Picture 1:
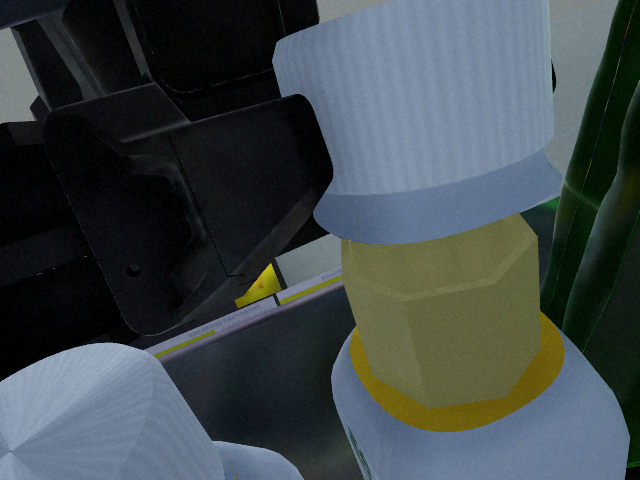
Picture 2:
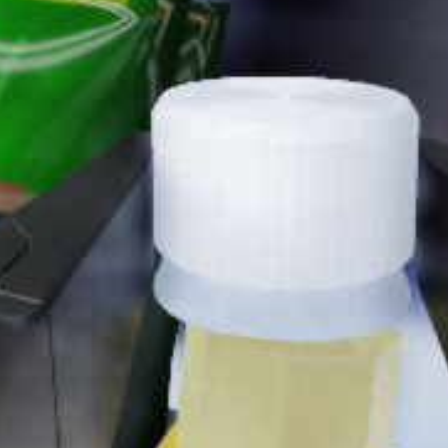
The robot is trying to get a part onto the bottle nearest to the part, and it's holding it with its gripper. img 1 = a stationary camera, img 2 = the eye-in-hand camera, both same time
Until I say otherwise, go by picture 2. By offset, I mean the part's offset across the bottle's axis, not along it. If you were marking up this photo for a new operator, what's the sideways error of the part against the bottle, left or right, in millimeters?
Left, 2.3 mm

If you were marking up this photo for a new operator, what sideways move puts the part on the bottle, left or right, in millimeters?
Right, 2.3 mm

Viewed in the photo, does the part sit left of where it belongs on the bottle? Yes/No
Yes

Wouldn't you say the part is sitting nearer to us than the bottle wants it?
Yes

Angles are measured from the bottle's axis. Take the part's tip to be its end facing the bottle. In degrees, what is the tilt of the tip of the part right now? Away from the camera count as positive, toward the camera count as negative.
+7°

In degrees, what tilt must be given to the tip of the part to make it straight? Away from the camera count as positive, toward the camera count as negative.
-7°

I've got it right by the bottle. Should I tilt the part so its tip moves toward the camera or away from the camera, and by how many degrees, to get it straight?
Tip toward the camera, 7°

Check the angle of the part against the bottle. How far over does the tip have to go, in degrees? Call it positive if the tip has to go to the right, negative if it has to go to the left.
-4°

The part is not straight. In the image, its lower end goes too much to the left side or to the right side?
right
